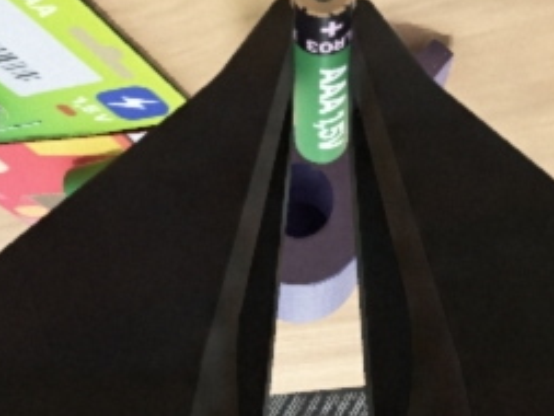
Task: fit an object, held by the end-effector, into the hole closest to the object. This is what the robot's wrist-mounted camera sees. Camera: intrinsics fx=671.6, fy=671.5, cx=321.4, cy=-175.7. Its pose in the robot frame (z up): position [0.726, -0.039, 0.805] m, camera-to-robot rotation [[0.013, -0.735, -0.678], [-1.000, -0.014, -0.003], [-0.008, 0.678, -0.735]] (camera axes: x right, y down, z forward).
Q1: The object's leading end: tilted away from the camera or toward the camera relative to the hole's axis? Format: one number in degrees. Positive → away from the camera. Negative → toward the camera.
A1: -6
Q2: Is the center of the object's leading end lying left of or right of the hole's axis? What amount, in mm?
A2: right, 4.6 mm
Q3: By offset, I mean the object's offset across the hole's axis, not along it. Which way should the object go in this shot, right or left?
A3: It should go left.
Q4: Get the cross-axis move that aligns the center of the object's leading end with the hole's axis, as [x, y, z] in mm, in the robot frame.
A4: [0.0, 4.6, -0.4]
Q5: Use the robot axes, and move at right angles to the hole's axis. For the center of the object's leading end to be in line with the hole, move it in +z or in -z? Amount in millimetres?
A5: -z, 0.4 mm
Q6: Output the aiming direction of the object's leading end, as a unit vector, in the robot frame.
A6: [-0.99, -0.01, 0.11]
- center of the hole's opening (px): (299, 198)
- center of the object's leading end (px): (321, 138)
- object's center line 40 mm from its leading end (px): (322, 6)
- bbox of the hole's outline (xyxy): [264, 162, 333, 237]
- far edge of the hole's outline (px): (299, 162)
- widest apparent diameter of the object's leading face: 53 px
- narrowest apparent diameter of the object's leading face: 50 px
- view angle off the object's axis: 29°
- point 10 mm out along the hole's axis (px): (298, 182)
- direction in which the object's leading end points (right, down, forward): [-0.01, 0.81, 0.59]
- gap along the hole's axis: 34.6 mm
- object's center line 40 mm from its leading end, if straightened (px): (324, 30)
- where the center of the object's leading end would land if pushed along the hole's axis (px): (319, 201)
